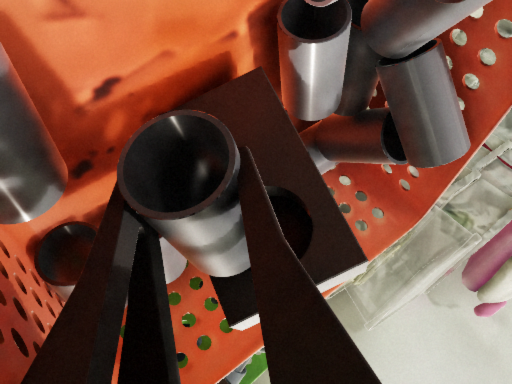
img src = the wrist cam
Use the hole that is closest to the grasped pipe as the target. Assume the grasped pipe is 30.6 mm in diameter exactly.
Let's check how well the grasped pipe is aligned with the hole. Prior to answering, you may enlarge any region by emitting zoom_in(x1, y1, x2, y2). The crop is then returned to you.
zoom_in(110, 40, 390, 320)
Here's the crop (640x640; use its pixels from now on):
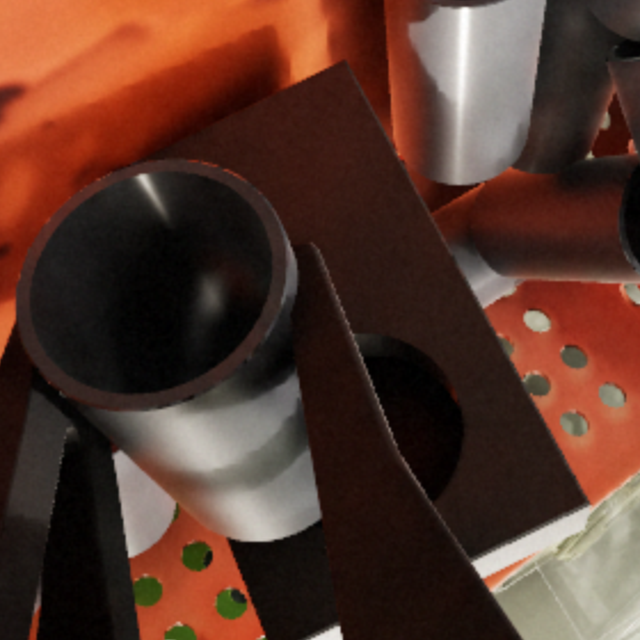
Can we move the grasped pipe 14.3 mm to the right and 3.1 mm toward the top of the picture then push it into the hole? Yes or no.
No. Swing the grasped pipe's tail end 4.7° toward the bottom of the picture, pivoting on its leading end. Then make that move, and guide it straight in.
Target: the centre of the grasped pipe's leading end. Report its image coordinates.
[262, 444]
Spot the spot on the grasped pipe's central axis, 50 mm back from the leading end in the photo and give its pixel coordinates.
[164, 299]
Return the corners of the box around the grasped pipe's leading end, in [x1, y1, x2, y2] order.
[167, 354, 359, 542]
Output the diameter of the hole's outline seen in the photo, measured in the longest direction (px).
208 px
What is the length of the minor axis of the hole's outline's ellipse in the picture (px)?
198 px
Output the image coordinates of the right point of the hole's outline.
[463, 425]
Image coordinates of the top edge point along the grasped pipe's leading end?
[266, 354]
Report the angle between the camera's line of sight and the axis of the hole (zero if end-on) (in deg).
17.4°
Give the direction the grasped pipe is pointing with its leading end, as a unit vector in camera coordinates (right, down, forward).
[0.16, 0.41, 0.90]
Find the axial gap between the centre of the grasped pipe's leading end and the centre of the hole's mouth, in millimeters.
5.9 mm
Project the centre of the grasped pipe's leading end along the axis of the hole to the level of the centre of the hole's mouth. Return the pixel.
[271, 453]
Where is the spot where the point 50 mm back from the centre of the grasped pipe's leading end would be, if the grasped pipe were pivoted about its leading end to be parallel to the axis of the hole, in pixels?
[152, 333]
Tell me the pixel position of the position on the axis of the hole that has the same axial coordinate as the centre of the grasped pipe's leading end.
[353, 421]
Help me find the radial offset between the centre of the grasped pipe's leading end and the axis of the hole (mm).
14.6 mm
